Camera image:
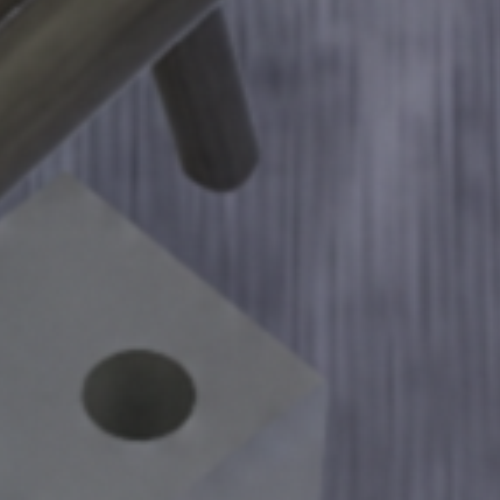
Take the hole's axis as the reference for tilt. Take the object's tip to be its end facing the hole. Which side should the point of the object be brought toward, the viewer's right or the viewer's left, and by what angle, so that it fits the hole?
The viewer's left, 12°

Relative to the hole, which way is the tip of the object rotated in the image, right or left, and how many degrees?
Right, 12 degrees

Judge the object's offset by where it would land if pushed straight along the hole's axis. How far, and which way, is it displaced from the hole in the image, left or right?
4.2 mm right

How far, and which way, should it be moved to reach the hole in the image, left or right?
4.2 mm left

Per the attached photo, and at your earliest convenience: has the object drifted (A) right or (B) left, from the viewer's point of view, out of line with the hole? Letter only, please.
A
